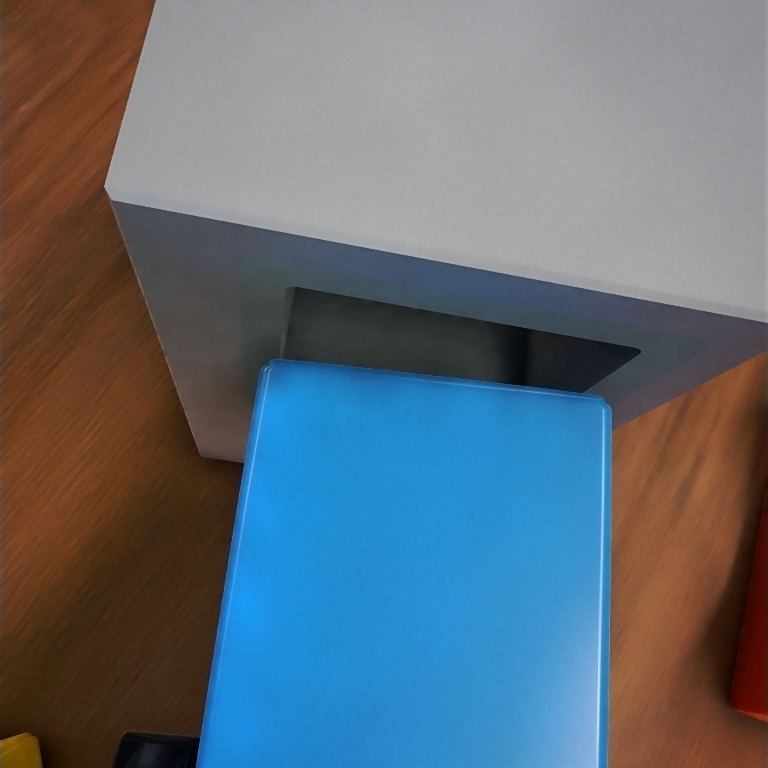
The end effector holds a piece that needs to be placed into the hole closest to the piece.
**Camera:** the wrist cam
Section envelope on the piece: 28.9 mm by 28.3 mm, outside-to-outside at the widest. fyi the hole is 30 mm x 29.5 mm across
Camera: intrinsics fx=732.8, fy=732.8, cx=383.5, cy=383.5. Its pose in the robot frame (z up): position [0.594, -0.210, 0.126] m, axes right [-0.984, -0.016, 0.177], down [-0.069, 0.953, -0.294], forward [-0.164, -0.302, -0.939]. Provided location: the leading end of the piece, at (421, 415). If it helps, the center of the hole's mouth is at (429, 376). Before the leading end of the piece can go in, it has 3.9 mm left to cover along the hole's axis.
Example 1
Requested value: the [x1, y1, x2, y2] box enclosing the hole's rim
[276, 284, 646, 434]
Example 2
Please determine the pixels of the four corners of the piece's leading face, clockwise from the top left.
(259, 352), (617, 393), (529, 457), (287, 429)
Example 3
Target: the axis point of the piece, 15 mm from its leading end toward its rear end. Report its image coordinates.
(406, 573)
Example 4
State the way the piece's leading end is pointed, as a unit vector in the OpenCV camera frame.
[0.10, -0.96, 0.28]
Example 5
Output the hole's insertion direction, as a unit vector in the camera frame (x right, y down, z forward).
[0.12, -0.94, 0.32]
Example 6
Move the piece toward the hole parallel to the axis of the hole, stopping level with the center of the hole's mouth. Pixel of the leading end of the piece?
(425, 377)
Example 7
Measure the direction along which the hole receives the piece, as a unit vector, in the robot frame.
[-0.10, -0.99, 0.00]
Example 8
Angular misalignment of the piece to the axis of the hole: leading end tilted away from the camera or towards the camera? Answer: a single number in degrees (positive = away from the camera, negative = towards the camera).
-2.6
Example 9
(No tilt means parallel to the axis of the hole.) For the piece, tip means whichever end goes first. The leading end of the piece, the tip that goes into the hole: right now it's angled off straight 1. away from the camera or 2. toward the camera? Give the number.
2
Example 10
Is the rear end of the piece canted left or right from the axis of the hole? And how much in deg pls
0.7° right
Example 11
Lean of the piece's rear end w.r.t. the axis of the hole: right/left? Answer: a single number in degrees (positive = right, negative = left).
0.7
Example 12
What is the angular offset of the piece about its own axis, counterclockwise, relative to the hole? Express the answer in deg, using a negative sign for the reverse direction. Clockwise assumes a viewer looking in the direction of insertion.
6.2
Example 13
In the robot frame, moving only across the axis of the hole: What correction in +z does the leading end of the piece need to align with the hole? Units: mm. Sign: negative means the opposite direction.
0.5
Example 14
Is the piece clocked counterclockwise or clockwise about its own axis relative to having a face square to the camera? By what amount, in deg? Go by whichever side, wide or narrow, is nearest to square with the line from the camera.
4.5° clockwise
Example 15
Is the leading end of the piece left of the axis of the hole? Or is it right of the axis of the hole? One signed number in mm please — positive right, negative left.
-0.4
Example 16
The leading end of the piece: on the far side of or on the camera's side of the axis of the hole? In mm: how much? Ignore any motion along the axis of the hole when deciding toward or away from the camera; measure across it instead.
0.4 mm to the far side
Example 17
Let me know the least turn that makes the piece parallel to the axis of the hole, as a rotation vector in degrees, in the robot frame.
[2, 0, -1]
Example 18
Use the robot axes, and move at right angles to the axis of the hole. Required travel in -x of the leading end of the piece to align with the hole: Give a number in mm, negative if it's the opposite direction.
0.3
